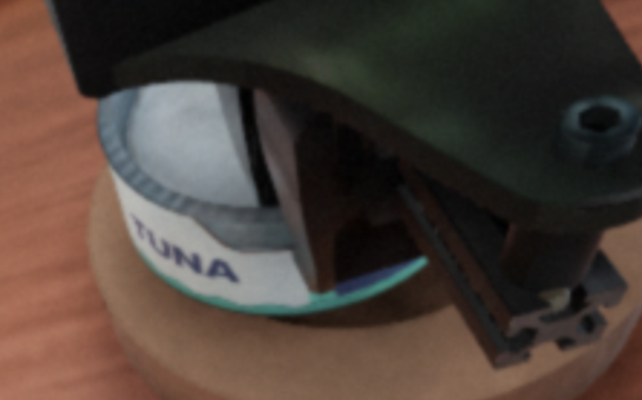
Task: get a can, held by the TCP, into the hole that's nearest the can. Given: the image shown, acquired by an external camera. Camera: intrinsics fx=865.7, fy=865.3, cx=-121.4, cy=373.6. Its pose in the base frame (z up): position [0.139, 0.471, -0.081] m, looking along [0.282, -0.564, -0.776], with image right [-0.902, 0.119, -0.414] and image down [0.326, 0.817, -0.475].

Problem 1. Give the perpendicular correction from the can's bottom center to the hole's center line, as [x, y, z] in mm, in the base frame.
[-10.1, 3.6, 0.0]
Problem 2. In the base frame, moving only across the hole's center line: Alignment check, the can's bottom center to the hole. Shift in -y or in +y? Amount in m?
0.0036 m +y
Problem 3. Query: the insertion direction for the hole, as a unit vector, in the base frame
[0.00, 0.00, -1.00]
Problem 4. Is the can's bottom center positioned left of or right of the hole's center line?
left
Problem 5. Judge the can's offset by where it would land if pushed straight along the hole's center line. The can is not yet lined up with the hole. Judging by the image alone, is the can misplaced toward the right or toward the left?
Toward the left
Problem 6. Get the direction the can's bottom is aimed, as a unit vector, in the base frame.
[0.00, 0.00, -1.00]
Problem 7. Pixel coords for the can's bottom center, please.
(287, 186)
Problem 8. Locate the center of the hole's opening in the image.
(344, 185)
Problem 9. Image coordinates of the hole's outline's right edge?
(553, 161)
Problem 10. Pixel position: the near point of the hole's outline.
(352, 329)
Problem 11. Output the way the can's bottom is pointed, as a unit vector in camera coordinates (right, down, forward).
[0.41, 0.47, 0.78]
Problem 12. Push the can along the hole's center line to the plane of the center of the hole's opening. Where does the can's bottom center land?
(287, 192)
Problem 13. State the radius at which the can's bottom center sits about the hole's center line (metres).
0.0107
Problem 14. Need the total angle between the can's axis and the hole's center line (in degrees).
0
